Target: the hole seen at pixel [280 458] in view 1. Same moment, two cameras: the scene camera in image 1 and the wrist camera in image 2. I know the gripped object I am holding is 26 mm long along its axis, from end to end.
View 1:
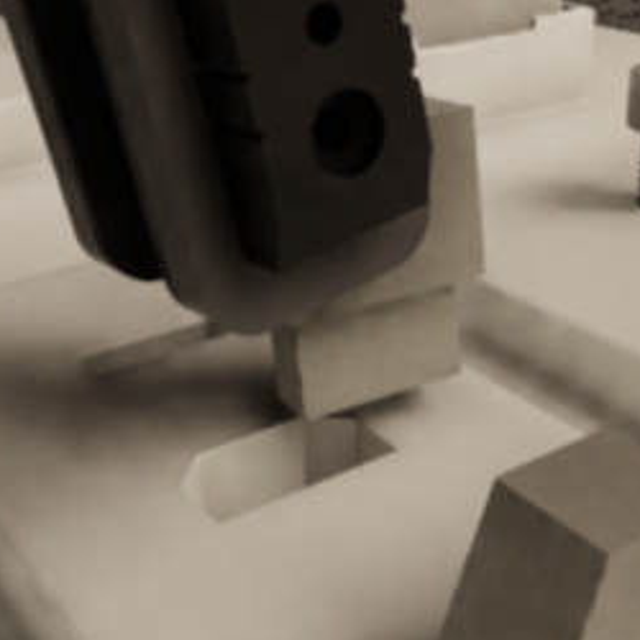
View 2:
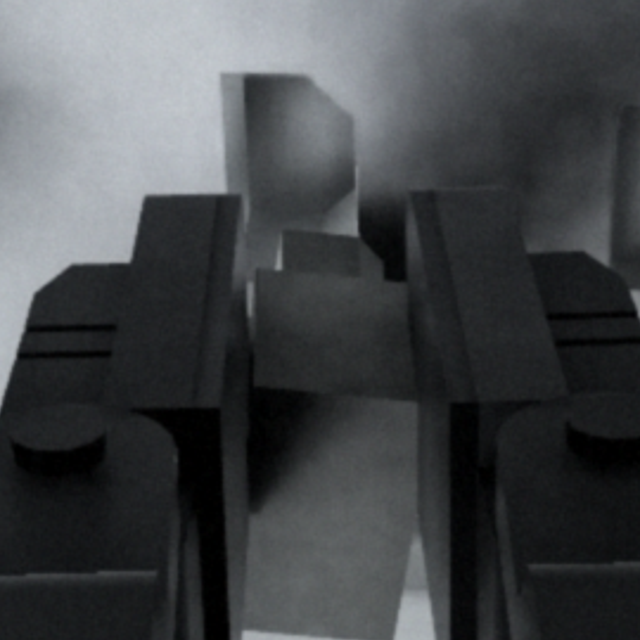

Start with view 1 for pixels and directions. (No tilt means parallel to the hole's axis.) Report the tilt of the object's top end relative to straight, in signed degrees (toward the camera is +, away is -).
-4.5°

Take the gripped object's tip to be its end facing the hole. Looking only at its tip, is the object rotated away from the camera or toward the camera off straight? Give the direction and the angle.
Toward the camera, 4.5°

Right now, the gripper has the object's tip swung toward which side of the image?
Right

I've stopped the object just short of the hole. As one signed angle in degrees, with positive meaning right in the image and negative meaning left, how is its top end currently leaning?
-4.7°

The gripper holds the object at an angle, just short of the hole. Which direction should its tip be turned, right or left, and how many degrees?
Left, 4.7 degrees

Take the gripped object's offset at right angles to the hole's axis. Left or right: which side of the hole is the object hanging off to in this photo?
right

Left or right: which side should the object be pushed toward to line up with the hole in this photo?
left

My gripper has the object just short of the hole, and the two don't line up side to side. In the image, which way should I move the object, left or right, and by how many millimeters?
Left, 8.0 mm

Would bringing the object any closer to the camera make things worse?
No

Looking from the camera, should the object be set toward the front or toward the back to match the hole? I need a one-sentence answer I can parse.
It should be set toward the front.

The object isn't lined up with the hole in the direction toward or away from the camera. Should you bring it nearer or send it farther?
Nearer
